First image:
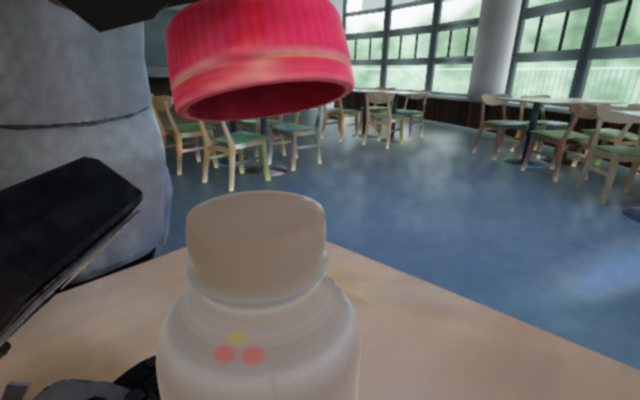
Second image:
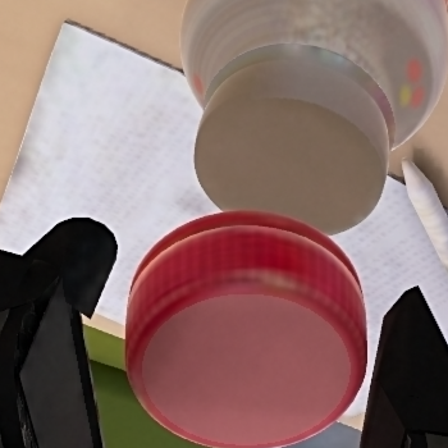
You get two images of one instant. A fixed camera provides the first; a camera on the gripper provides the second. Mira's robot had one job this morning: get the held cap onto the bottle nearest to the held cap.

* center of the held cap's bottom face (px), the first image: [268, 103]
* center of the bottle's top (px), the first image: [257, 211]
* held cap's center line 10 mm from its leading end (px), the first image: [260, 60]
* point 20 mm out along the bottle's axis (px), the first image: [254, 139]
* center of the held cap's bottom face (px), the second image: [245, 307]
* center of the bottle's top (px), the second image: [287, 174]
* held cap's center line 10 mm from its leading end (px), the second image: [246, 345]
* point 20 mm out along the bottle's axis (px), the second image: [271, 250]
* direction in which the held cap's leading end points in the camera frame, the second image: [0.02, -0.72, 0.69]
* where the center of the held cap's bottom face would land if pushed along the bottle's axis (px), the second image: [272, 193]
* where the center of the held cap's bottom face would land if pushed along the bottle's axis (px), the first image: [272, 217]
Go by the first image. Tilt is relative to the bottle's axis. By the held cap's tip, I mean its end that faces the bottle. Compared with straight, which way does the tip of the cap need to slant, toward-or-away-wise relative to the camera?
Away from the camera
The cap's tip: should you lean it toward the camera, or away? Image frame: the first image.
away
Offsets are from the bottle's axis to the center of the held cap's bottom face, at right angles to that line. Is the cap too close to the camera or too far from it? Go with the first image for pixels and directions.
Too close
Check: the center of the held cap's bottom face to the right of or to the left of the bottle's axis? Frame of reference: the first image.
right
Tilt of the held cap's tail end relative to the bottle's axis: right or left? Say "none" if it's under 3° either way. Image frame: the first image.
left
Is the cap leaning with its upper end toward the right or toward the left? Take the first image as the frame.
Its upper end is leaning toward the left.
